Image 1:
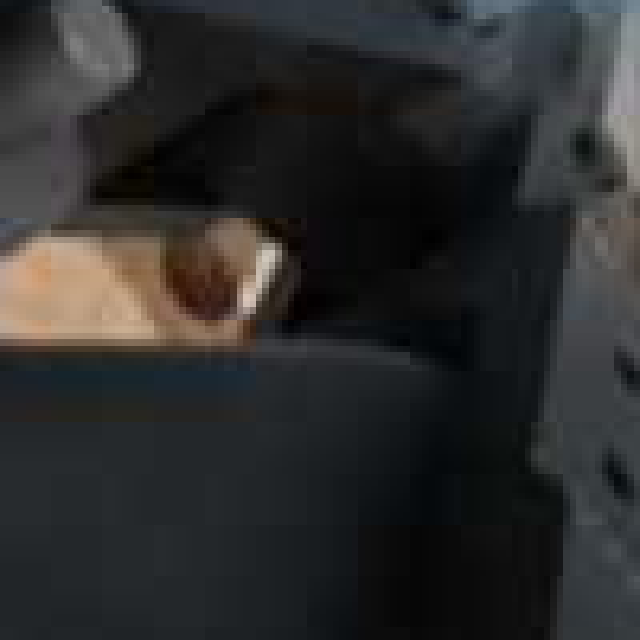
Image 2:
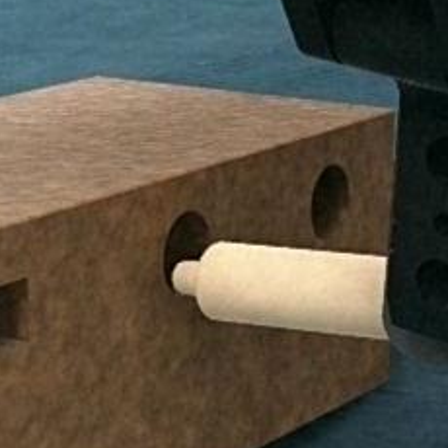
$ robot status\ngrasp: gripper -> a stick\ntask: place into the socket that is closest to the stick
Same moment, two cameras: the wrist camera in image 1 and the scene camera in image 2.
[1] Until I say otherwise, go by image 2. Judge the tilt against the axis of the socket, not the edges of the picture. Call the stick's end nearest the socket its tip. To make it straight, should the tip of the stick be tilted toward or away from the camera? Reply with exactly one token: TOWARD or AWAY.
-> TOWARD
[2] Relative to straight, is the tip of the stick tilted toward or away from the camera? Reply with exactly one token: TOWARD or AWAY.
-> AWAY
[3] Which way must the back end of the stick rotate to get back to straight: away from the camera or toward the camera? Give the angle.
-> Away from the camera, 3°
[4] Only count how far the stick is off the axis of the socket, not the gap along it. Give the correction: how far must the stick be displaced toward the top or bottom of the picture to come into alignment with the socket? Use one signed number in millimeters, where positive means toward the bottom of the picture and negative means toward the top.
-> -3.5 mm
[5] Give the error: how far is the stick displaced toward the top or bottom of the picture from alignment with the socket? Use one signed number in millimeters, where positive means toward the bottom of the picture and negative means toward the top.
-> +3.5 mm
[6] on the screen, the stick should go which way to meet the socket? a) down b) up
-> b
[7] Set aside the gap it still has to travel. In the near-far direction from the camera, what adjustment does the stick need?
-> Move it farther from the camera.
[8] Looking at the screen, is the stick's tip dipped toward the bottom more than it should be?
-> Yes
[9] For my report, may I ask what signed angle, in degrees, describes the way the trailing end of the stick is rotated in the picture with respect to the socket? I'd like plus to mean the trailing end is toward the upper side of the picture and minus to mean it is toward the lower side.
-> +3°
